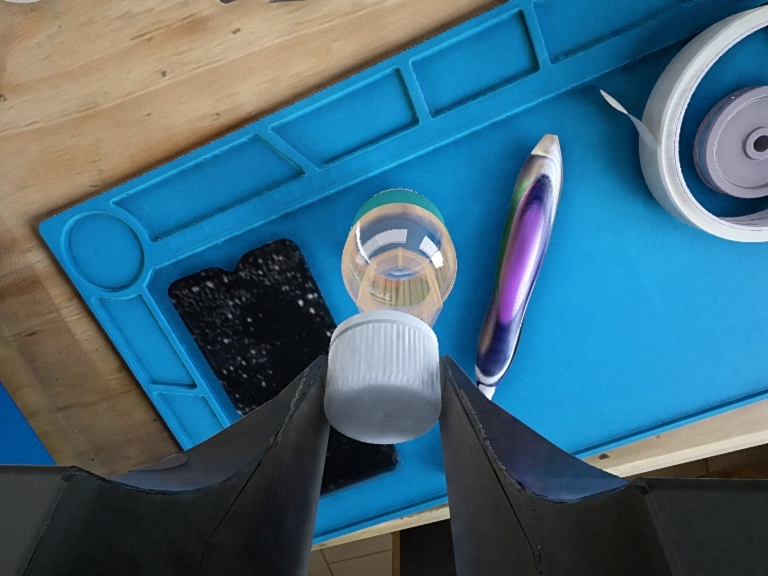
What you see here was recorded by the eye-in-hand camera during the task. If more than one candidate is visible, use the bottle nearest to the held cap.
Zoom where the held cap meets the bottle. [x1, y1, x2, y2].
[230, 220, 480, 470]
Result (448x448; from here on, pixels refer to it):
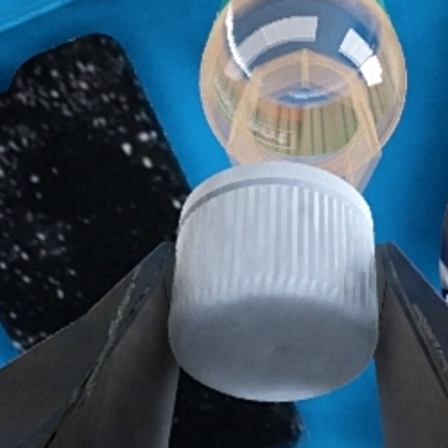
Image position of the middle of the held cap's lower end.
(276,227)
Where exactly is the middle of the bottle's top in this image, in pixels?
(303,153)
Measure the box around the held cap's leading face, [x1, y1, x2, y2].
[180, 161, 372, 284]
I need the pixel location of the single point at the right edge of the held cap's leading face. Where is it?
(371,229)
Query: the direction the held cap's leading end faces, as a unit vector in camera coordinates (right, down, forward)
[0.02, -0.69, 0.72]
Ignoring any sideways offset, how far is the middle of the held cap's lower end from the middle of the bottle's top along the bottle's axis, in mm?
9.8 mm
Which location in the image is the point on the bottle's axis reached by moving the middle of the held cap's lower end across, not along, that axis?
(304,176)
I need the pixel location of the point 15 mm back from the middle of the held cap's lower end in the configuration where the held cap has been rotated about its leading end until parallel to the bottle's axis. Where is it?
(273,272)
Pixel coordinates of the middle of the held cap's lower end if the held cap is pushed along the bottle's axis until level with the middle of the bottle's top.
(277,202)
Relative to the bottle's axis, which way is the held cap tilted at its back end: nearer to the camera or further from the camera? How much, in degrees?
24° further
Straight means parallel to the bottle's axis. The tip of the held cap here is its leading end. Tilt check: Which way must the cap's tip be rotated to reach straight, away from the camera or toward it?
The tip must be rotated 24° away from the camera.
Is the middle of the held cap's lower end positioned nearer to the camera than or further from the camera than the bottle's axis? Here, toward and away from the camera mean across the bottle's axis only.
Further
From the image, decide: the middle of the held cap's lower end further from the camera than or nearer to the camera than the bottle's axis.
Further
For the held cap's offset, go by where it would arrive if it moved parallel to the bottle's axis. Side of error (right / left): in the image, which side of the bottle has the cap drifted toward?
Left
